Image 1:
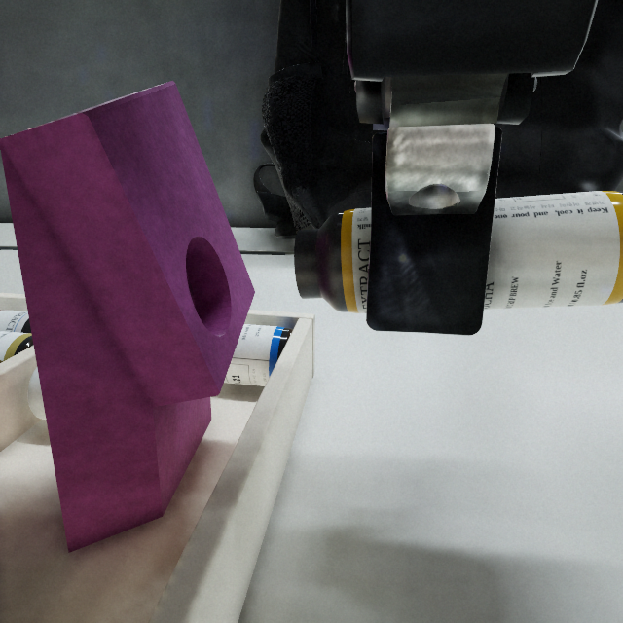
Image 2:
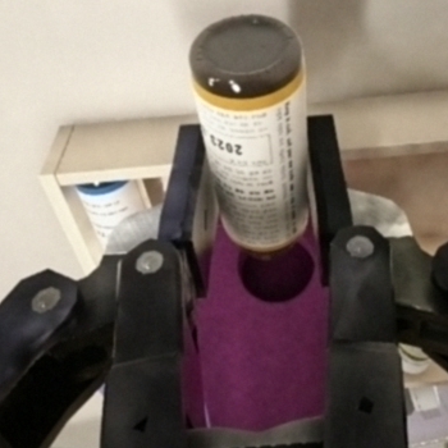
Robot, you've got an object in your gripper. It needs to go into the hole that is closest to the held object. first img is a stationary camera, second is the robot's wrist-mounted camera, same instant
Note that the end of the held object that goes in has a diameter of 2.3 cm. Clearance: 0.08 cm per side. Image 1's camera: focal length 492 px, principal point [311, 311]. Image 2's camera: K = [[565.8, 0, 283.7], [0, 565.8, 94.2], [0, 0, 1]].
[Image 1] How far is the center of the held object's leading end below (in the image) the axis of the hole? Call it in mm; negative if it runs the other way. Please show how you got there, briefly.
Leading end at [301, 264], hole at [210, 286]
Gap along the axis ≈ 23.2 mm
Pushed straight in, it lands at [210, 285]
Its miss has a component of 0.7 px up in the image
Scale that way ≈ 4.14 px/mm
Offset = 0.7 / 4.14 = 0.2 mm
Final answer: -0.2

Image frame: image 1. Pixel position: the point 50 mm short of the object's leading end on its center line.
[529, 252]

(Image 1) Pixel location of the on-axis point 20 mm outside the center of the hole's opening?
[288, 268]

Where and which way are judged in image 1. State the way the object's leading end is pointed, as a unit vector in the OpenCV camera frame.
[-0.98, 0.04, 0.19]

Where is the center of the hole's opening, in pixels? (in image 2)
[275, 262]

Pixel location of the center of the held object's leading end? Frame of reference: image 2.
[268, 234]

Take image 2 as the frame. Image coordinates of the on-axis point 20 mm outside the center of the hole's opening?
[269, 238]

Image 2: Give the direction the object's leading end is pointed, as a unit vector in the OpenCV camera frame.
[0.05, 0.71, 0.70]

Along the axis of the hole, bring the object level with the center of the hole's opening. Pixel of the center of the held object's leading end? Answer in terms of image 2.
[275, 263]
